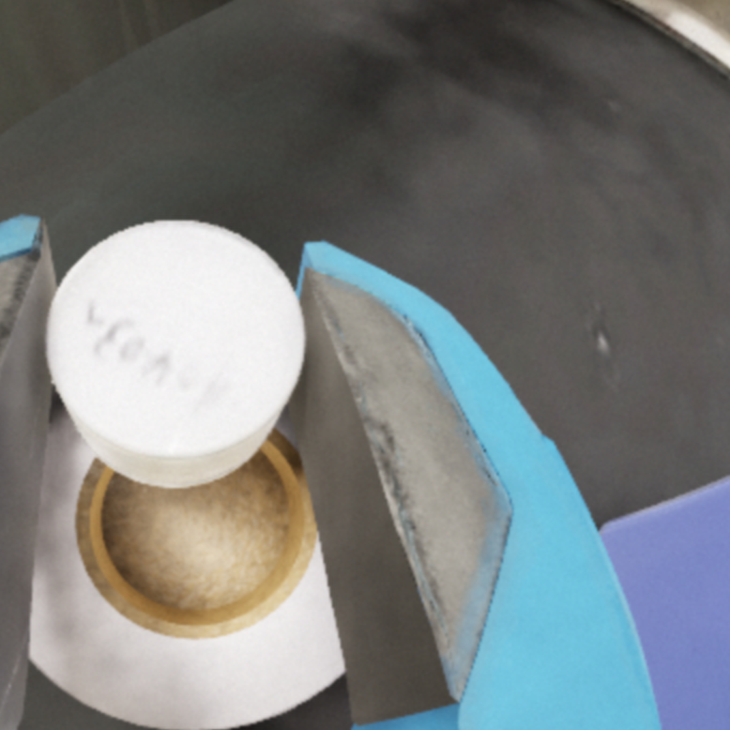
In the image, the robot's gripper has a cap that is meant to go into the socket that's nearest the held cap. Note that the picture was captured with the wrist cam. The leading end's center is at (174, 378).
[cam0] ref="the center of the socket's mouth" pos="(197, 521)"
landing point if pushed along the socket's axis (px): (175, 385)
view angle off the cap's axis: 18.9°
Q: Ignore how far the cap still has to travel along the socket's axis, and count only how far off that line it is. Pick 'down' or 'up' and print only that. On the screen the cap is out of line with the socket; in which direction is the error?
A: up
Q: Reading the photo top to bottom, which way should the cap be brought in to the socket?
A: Toward the bottom
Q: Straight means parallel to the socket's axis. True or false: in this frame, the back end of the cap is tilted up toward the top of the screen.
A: True
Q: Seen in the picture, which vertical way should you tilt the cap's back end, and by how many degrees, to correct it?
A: Down, 6.0°
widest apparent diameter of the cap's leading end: 214 px
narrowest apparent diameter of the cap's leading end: 202 px
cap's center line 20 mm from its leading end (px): (174, 335)
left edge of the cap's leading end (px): (67, 378)
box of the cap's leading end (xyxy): [67, 283, 282, 487]
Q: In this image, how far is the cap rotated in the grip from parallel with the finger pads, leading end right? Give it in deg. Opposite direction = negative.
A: -0.1
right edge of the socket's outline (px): (305, 517)
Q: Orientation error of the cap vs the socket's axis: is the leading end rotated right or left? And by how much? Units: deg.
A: left, 0.8°
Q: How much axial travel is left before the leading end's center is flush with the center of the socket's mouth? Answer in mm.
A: Hard to tell when looking along the axis: about 3 to 14 mm. A side view would settle it.
